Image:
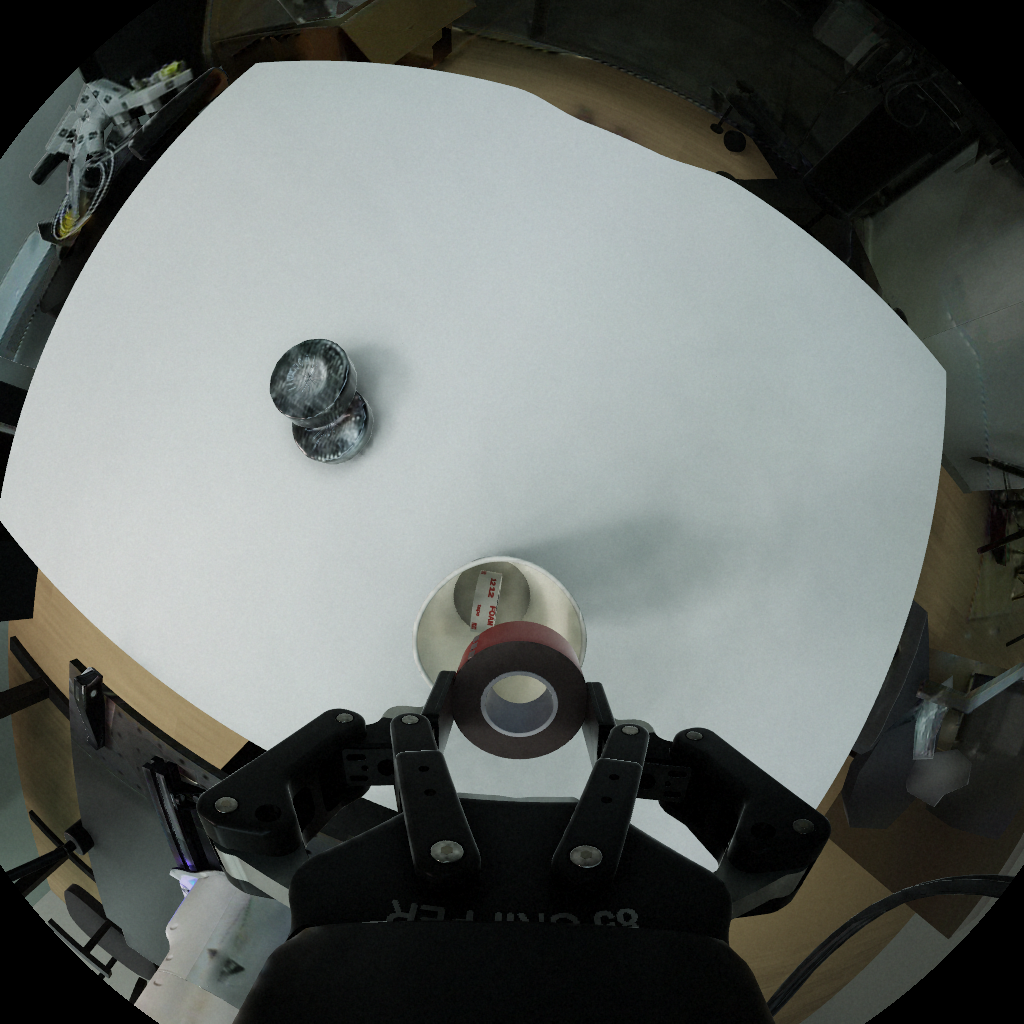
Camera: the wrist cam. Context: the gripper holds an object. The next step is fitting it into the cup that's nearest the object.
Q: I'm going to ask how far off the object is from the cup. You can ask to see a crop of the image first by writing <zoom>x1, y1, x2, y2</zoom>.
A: <zoom>360, 470, 700, 810</zoom>
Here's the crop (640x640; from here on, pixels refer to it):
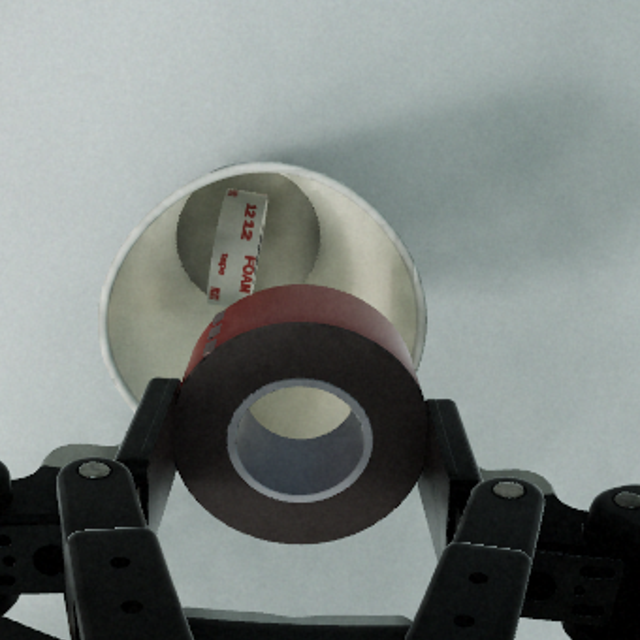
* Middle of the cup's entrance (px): [264, 327]
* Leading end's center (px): [299, 390]
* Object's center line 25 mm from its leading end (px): [298, 441]
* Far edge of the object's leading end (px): [321, 485]
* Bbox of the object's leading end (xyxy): [186, 284, 414, 485]
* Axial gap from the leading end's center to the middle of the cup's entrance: 32 mm
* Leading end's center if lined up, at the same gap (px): [272, 367]
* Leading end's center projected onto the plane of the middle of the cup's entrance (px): [288, 347]
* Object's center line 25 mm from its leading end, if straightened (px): [311, 434]
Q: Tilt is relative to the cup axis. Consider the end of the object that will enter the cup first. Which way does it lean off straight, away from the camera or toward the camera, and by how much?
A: Toward the camera, 2.0°
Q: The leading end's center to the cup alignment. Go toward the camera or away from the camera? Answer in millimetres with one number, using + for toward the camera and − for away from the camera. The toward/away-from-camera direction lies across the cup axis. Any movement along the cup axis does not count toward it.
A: +7
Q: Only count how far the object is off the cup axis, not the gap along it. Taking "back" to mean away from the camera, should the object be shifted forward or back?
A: forward
